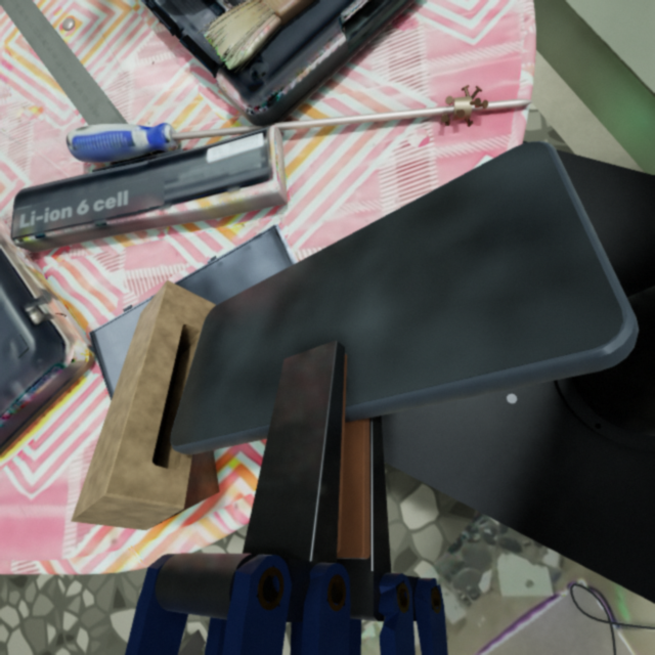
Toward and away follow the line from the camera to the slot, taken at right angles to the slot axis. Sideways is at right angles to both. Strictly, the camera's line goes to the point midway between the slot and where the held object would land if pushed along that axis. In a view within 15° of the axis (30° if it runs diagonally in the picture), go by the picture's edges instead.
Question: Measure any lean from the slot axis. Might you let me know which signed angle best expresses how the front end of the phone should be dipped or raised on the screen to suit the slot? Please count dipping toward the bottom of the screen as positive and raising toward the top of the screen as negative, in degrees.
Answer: +13°

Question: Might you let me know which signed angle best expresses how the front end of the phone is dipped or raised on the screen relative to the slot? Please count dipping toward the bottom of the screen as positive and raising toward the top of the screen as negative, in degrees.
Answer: -13°

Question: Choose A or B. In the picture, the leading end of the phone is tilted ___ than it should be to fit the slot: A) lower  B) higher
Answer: B

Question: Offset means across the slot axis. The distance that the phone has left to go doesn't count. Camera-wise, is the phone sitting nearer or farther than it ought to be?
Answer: farther

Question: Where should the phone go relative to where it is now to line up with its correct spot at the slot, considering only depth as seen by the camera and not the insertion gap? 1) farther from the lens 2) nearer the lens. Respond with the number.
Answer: 2
